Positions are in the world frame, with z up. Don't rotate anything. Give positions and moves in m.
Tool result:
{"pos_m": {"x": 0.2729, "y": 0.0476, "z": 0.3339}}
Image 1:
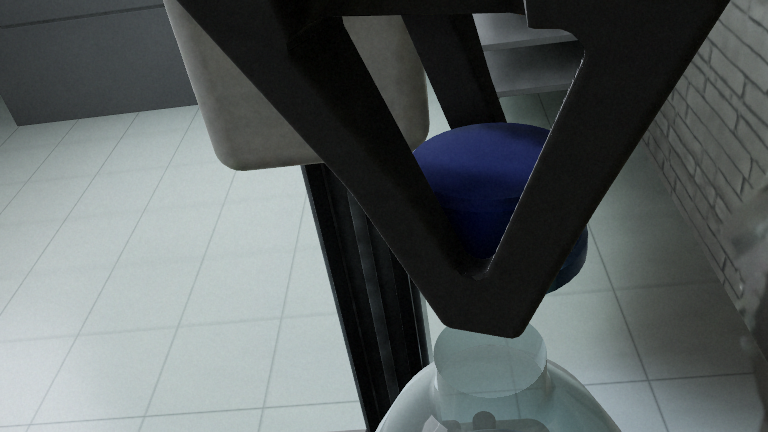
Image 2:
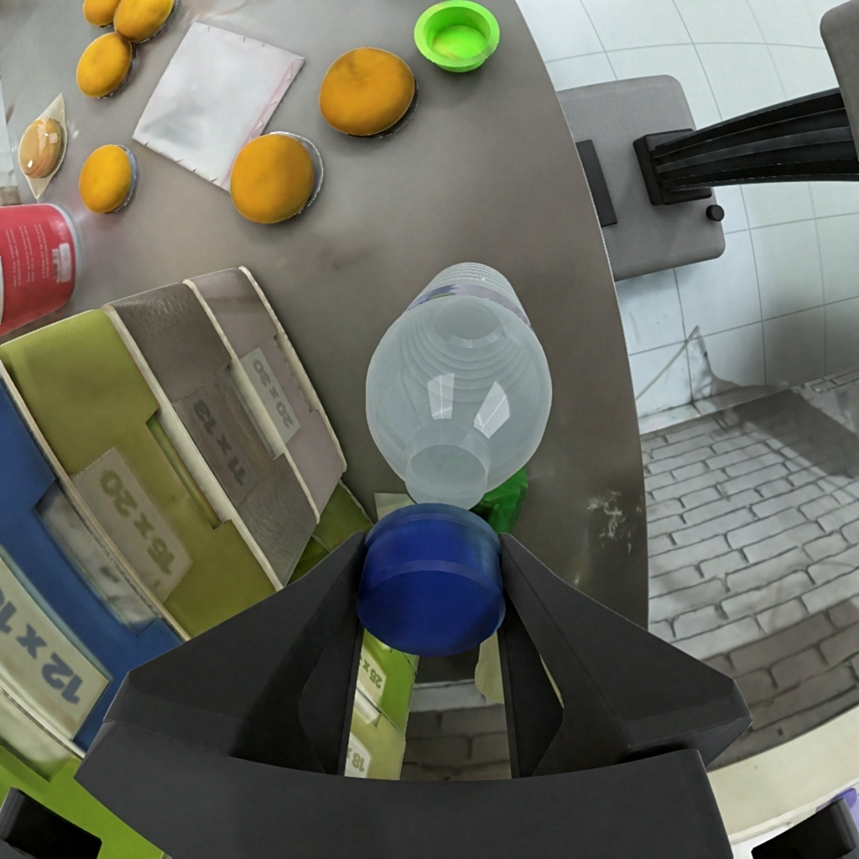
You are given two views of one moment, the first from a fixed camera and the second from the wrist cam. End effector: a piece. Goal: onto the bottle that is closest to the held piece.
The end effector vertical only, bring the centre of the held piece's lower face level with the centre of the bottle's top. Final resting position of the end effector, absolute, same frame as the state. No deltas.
{"x": 0.2729, "y": 0.0476, "z": 0.3011}
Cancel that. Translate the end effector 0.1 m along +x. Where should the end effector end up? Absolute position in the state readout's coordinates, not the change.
{"x": 0.3729, "y": 0.0476, "z": 0.3339}
